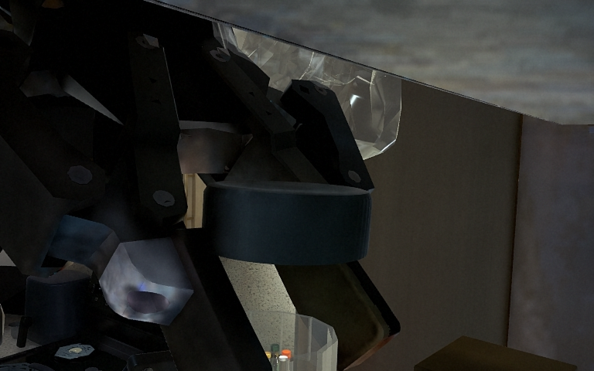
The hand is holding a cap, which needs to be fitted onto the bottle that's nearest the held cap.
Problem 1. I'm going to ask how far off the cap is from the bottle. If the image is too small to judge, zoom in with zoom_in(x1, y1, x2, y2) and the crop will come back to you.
zoom_in(50, 31, 390, 371)
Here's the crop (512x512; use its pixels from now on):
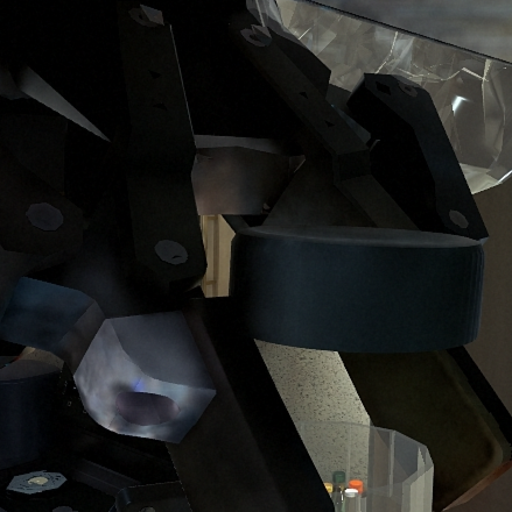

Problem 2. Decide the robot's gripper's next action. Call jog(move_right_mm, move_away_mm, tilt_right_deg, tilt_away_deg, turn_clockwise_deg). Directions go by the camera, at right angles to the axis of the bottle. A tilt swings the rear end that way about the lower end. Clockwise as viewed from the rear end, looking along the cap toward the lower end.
jog(-3.7, -0.4, -1, 0, 0)
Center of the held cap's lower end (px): (353, 326)
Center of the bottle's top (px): (326, 453)
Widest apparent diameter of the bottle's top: 211 px
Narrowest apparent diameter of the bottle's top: 75 px
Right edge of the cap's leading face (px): (477, 332)
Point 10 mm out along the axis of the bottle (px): (328, 394)
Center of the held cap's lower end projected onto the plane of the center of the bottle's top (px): (348, 453)
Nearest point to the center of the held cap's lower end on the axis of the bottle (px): (331, 326)
